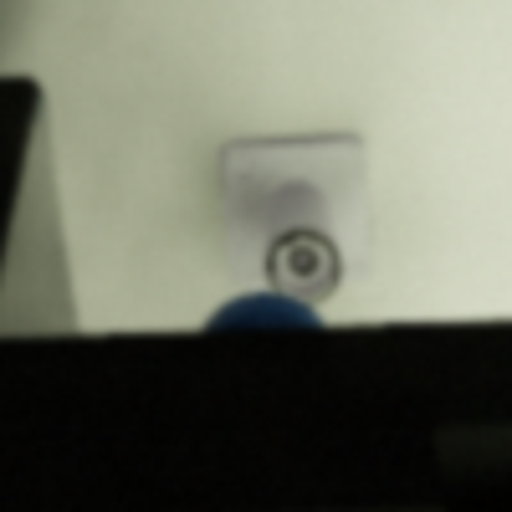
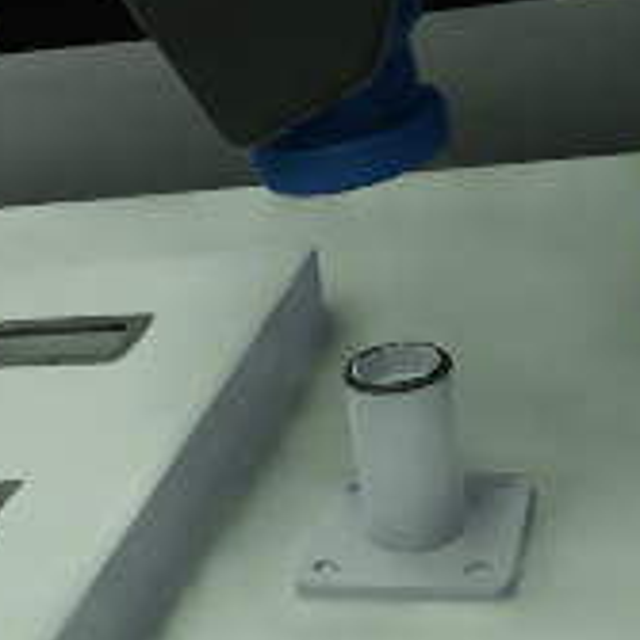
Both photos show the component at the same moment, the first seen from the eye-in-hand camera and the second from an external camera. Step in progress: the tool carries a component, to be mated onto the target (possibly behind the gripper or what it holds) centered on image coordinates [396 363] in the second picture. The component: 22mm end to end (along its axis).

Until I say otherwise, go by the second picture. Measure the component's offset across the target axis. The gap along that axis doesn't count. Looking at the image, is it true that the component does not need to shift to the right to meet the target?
No
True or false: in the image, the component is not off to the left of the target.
False
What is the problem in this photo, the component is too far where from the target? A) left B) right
A
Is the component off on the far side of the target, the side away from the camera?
Yes
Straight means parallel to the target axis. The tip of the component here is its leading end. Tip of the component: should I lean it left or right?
Left.
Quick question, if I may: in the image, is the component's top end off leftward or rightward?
It is off 4° leftward.
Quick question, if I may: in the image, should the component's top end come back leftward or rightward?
It should come back 4° rightward.
